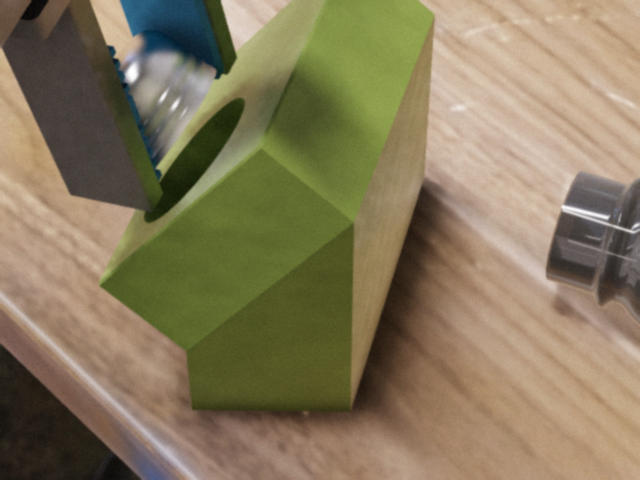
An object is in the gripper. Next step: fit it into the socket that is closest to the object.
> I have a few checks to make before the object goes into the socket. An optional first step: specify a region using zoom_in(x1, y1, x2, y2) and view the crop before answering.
zoom_in(40, 40, 300, 300)
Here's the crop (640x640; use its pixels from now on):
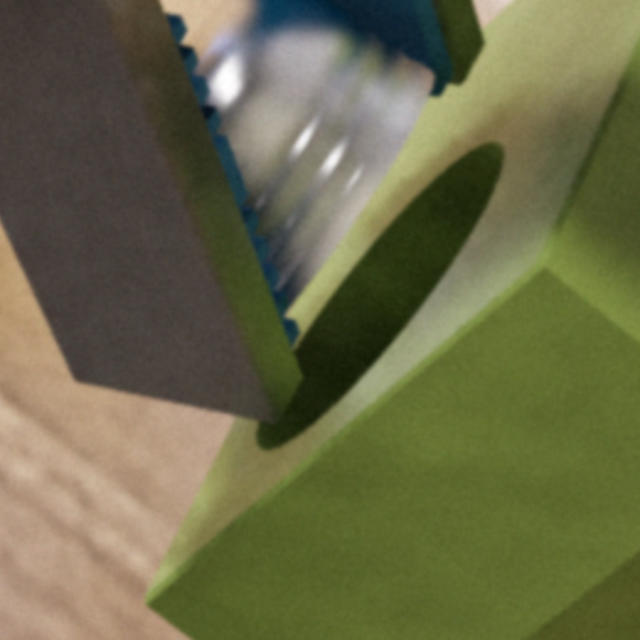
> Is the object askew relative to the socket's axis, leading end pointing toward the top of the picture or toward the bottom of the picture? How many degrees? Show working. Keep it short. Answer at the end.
Leading end at [334, 213]
10 mm back along its center line: [249, 155]
If it were straight, that would be at [253, 150]
The difference has a component of 6.3 px toward the bottom of the picture
At about 10.32 px/mm, that's 6.3 / 10.32 = 0.6 mm
Its rear end leans asin(0.6 / 10) = 3° that way, so its leading end points toward the top of the picture
Answer: 3° up
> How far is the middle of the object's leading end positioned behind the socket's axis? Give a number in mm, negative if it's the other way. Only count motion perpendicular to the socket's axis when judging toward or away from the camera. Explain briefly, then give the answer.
Leading end at [334, 213], socket at [379, 295]
Gap along the axis ≈ 8.9 mm
Pushed straight in, it lands at [404, 269]
Its miss has a component of 3.6 px toward the viewer
Scale that way ≈ 2.05 px/mm
Offset = 3.6 / 2.05 = 1.8 mm
Answer: -1.8
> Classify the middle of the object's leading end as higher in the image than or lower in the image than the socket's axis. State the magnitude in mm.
3.5 mm higher
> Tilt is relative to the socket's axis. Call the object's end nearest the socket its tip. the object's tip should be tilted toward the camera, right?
no
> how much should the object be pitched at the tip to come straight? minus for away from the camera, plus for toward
-4°
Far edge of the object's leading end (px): [317, 201]
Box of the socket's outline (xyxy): [256, 141, 503, 449]
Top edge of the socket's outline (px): [499, 142]
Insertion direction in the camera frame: [0.76, 0.60, 0.27]
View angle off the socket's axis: 78°
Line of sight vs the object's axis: 83°
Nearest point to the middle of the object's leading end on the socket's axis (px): [309, 240]
